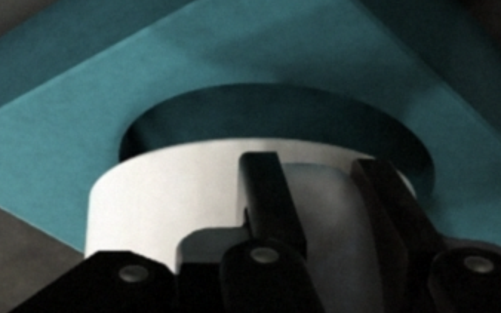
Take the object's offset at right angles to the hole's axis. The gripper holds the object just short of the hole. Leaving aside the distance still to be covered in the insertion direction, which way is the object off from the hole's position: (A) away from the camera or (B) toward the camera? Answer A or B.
B
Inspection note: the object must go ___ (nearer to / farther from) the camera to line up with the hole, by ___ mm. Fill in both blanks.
Farther from, 7 mm
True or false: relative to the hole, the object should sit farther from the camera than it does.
True
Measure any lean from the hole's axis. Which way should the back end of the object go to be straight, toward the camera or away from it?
Toward the camera, by 9°.
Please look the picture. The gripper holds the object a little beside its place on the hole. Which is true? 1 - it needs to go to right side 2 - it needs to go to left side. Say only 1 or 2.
1
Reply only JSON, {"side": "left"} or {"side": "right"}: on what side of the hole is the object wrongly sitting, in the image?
{"side": "left"}
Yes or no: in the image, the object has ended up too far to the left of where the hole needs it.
Yes
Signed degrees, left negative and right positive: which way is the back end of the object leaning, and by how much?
+6°
